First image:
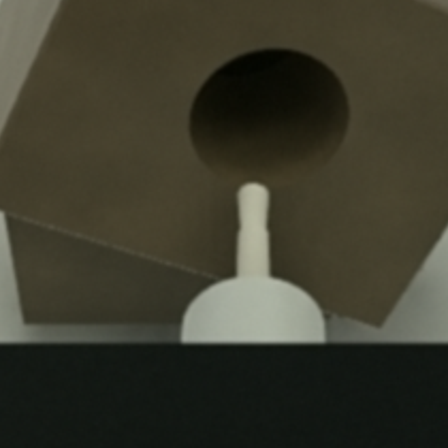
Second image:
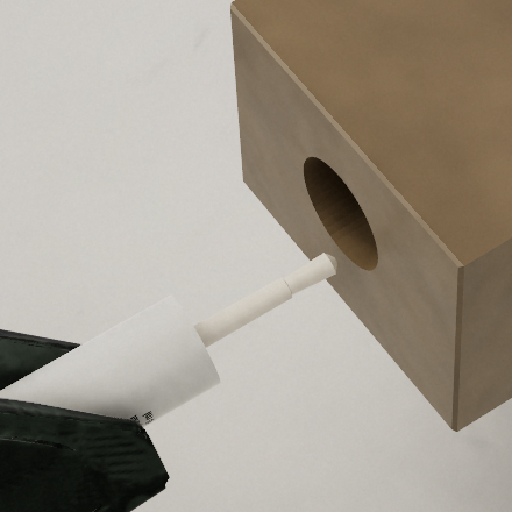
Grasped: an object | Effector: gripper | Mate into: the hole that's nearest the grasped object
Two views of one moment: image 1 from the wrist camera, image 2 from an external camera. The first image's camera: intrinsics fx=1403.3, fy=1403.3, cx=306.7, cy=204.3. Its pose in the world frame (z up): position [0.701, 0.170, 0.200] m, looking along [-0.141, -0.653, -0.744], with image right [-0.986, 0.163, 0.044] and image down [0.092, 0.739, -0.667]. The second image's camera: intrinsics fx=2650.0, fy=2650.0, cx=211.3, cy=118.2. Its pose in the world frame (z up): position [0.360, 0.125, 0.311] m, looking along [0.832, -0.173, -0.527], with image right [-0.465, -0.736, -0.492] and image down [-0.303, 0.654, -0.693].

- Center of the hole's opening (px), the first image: (269,120)

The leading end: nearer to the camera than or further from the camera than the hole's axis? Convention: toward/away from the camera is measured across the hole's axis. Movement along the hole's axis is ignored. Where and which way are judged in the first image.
Further

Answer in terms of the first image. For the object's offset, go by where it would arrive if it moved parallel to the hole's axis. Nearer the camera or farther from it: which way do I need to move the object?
Nearer the camera.
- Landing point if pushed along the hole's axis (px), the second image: (347,253)
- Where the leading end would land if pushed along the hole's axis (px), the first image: (250,180)
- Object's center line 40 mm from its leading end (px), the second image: (108,388)
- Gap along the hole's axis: 2 mm
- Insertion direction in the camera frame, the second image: [0.83, -0.47, 0.29]

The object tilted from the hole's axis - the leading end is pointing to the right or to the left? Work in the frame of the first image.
Right

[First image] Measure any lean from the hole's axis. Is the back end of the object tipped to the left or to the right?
left
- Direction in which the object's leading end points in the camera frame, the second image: [0.87, -0.48, 0.15]
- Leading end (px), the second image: (335,260)
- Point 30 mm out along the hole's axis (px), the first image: (312,267)
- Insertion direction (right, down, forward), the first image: [-0.17, -0.56, 0.81]

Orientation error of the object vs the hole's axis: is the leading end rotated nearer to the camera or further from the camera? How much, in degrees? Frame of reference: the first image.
Nearer, 2 deg

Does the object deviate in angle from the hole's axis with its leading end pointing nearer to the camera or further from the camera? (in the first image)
Nearer
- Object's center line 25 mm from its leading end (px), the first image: (253,330)
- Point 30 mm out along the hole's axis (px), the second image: (174,310)
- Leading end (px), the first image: (253,190)
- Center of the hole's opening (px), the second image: (340,214)
